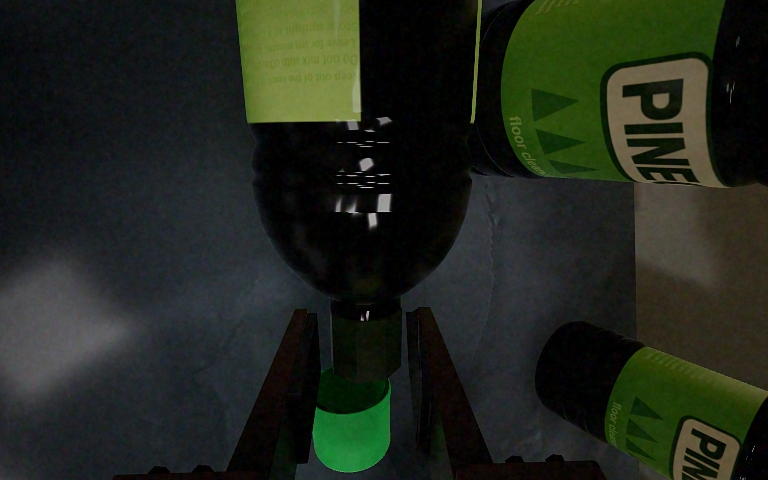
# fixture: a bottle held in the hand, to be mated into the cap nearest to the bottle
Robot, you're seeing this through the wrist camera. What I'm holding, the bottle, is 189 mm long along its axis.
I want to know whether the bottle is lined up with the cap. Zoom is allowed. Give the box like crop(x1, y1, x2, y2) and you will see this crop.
crop(240, 100, 580, 440)
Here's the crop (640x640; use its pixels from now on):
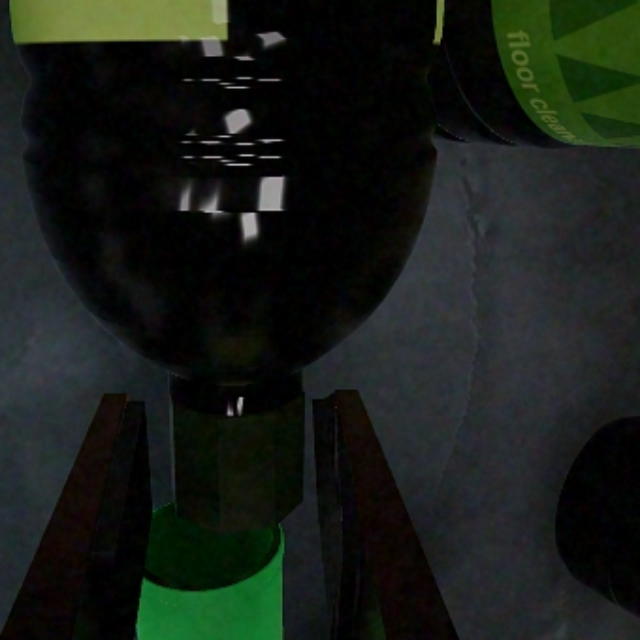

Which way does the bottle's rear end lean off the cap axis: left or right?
Right

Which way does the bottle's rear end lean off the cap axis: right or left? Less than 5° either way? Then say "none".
none

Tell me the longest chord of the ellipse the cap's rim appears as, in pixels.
138 px

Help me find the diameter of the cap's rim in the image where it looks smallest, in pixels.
84 px

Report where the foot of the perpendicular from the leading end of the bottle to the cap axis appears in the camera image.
(201, 488)

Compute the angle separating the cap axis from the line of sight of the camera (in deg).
55°

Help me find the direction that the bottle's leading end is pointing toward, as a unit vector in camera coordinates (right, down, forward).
[0.00, 0.97, 0.26]

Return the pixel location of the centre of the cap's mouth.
(204, 538)

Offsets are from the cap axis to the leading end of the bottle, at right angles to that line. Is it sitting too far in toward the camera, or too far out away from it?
Too far in toward the camera

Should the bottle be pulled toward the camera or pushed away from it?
pushed

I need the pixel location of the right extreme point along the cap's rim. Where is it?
(273, 532)

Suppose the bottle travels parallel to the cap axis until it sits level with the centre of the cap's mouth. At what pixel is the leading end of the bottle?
(239, 544)

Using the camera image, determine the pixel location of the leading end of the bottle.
(236, 493)
